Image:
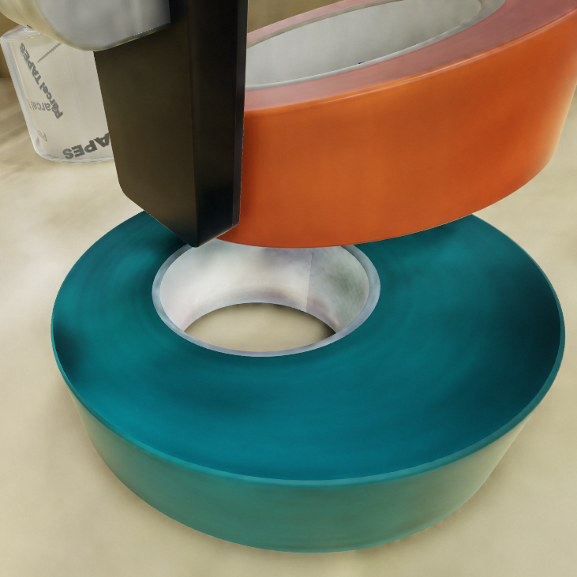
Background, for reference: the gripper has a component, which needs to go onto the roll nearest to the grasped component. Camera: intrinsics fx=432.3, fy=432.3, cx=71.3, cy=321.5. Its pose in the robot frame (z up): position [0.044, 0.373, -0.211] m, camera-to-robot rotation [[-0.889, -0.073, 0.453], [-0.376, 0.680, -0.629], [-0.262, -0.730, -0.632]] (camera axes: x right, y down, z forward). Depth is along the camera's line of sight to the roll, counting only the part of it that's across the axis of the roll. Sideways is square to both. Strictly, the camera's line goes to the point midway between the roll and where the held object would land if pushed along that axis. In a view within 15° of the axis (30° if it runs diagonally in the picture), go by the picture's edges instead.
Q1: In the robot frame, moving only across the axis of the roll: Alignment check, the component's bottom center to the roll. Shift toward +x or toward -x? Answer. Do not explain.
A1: +x

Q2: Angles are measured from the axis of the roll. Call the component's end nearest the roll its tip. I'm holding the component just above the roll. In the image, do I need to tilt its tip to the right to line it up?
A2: No

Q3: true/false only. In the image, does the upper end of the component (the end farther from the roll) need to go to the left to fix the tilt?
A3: false

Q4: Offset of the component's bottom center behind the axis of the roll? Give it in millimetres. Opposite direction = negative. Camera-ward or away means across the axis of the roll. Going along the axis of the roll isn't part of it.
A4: 17.8

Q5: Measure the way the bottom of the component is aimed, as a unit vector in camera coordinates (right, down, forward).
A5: [0.33, 0.75, 0.57]

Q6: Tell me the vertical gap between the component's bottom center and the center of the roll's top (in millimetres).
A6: 10.8

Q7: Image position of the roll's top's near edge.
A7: (226, 476)

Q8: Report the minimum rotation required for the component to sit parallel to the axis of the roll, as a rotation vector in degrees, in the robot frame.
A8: [-2, -5, 0]

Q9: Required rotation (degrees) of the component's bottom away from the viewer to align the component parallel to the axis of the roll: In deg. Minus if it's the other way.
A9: 2

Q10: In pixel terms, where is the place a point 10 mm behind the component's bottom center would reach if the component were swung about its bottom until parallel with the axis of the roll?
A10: (336, 100)

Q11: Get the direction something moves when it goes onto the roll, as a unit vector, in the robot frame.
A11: [0.00, 0.00, -1.00]

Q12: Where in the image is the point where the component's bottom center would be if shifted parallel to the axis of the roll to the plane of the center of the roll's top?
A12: (322, 219)

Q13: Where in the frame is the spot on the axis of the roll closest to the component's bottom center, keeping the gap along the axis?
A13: (255, 222)

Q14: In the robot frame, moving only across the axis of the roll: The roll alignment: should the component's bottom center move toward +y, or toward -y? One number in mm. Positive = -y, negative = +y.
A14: -18.0

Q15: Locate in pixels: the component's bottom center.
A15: (328, 163)

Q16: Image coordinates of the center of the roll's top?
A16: (255, 278)
